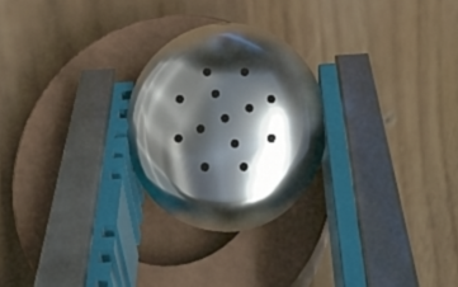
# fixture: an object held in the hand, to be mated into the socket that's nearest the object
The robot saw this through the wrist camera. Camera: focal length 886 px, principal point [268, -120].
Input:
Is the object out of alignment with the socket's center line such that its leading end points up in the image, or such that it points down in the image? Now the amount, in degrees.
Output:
8 degrees up

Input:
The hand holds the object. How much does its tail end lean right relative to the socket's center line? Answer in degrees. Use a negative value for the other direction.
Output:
3

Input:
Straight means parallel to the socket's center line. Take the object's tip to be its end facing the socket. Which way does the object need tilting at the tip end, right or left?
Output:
Right

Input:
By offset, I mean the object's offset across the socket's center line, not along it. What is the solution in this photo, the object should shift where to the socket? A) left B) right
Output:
A

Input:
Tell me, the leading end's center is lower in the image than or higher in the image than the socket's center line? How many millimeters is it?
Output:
4 mm higher

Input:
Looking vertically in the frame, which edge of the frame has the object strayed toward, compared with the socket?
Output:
The top edge
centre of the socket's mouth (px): [172, 164]
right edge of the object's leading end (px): [321, 132]
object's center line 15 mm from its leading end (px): [226, 122]
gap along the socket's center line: 8 mm
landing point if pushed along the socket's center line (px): [233, 143]
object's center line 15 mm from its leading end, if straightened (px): [222, 109]
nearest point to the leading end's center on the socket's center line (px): [165, 154]
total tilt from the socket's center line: 9 degrees
